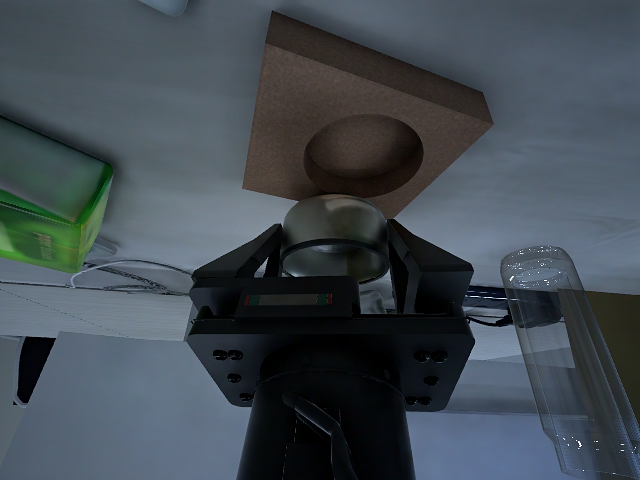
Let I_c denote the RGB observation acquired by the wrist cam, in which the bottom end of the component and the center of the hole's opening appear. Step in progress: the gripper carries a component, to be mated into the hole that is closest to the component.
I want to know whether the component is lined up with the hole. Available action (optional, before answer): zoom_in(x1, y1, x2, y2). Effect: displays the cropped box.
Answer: zoom_in(210, 70, 480, 340)
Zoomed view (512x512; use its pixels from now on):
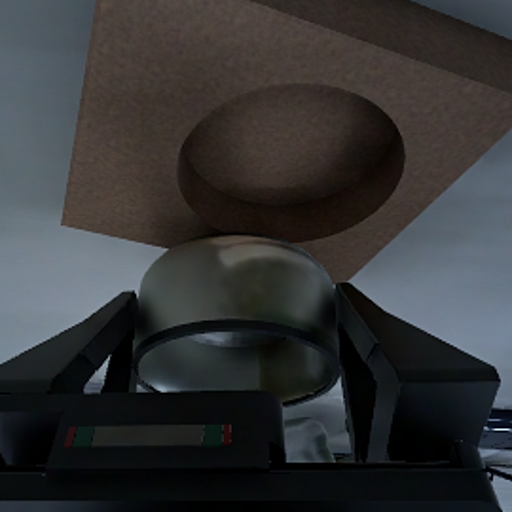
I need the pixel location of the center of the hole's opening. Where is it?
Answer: (287, 177)
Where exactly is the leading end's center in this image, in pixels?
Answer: (236, 282)
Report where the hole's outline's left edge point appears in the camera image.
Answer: (177, 181)
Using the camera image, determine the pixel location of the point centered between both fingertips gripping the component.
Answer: (235, 302)
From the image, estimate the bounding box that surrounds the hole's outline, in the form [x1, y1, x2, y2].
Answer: [176, 83, 404, 243]
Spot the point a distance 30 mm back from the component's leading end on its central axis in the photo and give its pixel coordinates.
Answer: (234, 355)
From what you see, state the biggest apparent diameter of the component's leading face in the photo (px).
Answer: 172 px
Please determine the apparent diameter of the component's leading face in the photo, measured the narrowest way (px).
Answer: 95 px
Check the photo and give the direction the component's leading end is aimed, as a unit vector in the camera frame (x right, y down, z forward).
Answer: [0.04, -0.88, 0.48]
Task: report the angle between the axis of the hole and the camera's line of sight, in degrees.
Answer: 48°
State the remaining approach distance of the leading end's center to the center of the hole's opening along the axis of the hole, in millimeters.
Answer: 15.1 mm
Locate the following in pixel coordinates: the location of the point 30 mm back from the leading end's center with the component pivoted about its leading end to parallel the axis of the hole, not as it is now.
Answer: (235, 355)
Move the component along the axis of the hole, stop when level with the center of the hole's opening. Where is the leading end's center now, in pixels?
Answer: (236, 249)
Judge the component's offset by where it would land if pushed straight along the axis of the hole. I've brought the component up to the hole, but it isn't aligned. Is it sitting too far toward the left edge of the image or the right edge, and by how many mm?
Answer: The left edge, 18.2 mm
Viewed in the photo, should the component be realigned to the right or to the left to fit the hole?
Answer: Right
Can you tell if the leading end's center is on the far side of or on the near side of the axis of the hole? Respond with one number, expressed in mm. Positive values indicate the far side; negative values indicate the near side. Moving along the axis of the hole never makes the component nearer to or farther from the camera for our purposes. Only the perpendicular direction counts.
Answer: 38.8
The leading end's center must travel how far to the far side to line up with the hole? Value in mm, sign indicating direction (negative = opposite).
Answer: -38.8
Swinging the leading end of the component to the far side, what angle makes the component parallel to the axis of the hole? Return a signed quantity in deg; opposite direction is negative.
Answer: -1
